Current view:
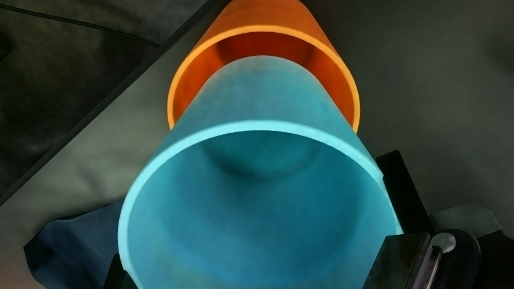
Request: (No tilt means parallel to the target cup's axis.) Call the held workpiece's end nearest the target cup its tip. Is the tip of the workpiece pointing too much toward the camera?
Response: No
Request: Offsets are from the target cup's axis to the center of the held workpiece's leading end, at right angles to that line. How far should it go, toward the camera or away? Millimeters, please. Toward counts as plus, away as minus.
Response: -1 mm
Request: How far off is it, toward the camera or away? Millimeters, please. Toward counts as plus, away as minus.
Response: +1 mm
